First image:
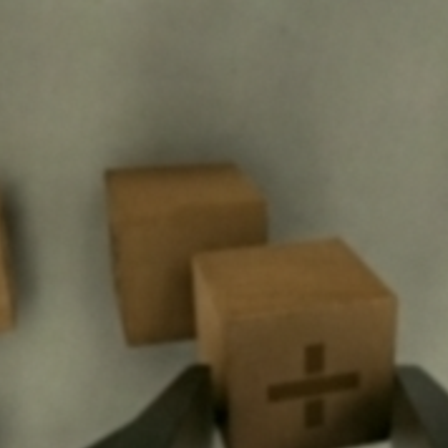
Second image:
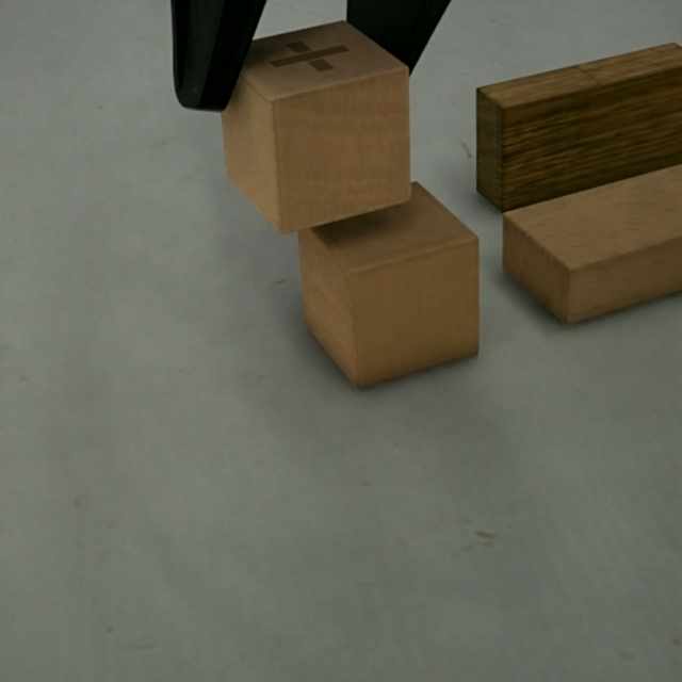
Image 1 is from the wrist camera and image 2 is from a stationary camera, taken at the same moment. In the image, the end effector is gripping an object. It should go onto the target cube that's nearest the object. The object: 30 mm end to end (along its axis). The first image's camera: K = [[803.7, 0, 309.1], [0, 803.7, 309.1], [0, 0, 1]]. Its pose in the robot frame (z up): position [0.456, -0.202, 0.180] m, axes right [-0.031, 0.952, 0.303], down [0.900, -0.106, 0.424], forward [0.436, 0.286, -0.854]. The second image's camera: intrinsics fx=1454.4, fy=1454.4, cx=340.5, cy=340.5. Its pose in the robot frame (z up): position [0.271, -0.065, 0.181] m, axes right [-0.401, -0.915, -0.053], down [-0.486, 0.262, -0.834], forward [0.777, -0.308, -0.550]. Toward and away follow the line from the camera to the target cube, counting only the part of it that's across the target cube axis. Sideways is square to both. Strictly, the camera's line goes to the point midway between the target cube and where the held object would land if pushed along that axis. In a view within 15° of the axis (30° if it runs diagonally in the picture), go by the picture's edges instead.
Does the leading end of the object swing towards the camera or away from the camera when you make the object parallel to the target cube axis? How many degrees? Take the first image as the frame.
Towards, 1 deg

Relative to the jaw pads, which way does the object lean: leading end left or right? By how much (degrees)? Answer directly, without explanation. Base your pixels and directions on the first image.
Left, 17 deg

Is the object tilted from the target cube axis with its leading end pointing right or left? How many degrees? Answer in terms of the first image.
0 deg

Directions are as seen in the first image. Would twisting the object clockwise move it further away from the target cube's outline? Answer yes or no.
No

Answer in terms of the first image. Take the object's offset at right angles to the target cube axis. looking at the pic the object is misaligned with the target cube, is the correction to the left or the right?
to the left

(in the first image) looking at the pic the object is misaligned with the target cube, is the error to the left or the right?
to the right

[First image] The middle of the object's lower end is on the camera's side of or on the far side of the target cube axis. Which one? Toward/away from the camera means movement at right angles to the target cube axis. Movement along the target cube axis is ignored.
Far side

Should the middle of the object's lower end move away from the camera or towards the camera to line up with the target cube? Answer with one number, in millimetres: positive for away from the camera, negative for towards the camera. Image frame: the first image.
-10.5

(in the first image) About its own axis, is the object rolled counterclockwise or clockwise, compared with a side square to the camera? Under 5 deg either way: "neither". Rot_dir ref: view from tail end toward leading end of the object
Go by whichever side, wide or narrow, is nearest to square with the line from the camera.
Clockwise

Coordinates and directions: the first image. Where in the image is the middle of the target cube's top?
(197, 276)

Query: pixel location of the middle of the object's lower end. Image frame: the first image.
(269, 312)

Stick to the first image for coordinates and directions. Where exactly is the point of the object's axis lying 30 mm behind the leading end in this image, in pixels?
(314, 386)

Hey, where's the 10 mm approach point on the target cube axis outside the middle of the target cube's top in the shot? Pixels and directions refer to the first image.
(206, 296)

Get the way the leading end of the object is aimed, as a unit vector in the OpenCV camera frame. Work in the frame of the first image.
[-0.30, -0.42, 0.86]

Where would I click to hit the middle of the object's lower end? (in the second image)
(317, 189)

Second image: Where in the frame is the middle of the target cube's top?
(385, 222)

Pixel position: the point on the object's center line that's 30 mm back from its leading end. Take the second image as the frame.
(309, 56)

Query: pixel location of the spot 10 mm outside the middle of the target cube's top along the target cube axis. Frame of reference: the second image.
(383, 181)

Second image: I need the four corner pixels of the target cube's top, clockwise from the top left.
(293, 209), (417, 178), (481, 236), (349, 272)

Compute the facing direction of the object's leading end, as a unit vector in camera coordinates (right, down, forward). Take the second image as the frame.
[0.04, 0.83, 0.55]

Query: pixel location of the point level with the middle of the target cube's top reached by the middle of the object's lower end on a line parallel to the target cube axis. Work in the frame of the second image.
(319, 226)

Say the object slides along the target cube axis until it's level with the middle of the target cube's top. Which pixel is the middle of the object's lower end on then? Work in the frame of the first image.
(258, 294)

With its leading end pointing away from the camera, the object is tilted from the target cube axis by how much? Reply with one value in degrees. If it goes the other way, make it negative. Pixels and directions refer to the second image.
0

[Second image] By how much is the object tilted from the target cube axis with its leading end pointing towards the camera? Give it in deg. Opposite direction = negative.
0
